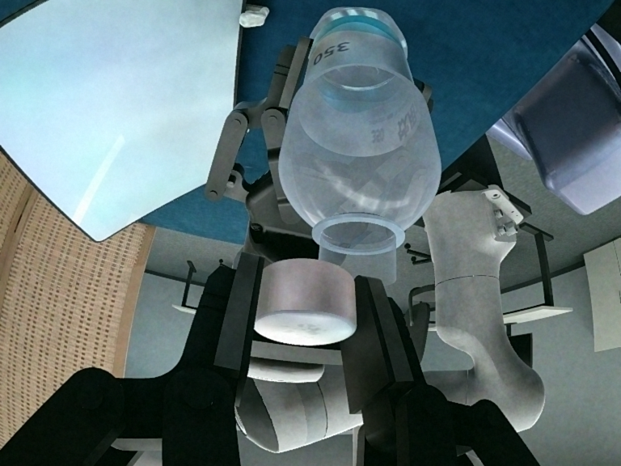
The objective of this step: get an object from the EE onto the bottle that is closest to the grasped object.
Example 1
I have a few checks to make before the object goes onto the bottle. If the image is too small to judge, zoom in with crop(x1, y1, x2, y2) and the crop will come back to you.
crop(210, 120, 490, 400)
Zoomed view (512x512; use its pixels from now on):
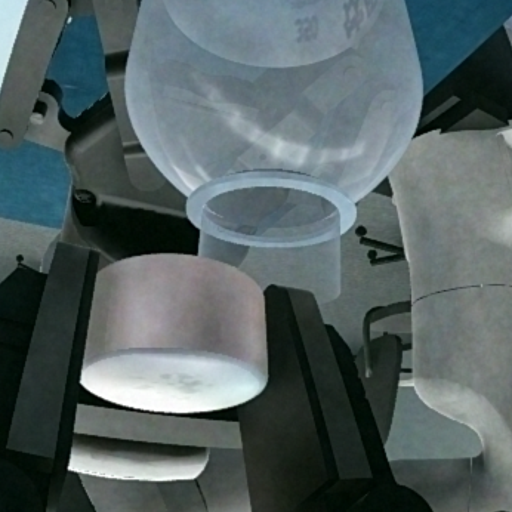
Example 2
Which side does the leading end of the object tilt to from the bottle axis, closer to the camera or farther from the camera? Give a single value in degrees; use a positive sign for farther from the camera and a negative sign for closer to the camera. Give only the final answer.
16
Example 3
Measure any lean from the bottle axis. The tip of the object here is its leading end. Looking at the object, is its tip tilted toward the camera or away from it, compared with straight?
away
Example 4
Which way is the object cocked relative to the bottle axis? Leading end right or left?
left
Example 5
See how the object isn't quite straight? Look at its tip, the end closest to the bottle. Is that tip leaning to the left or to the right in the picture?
Left
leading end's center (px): [174, 303]
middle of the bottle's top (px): [270, 218]
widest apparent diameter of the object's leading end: 178 px
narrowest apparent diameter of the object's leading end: 87 px
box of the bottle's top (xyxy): [186, 178, 356, 247]
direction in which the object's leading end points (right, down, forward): [0.04, -0.77, 0.64]
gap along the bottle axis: 17.2 mm
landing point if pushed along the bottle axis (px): [185, 210]
